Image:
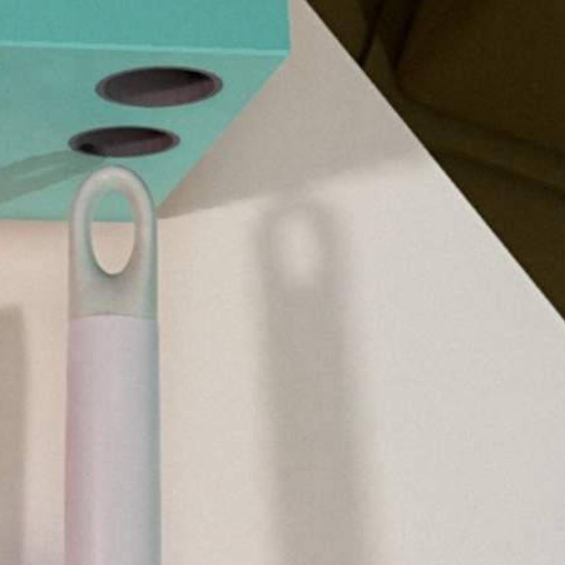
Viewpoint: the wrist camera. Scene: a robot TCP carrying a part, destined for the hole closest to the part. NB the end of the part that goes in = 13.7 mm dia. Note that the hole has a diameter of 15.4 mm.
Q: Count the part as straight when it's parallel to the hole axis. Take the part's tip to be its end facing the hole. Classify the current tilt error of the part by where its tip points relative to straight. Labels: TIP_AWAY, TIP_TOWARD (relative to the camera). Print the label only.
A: TIP_AWAY

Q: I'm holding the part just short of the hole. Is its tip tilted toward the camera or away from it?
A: Away from the camera.

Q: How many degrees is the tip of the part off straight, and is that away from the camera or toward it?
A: 4°, away from the camera

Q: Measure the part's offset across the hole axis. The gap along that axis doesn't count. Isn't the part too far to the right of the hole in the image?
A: No

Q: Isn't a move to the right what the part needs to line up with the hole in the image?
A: Yes
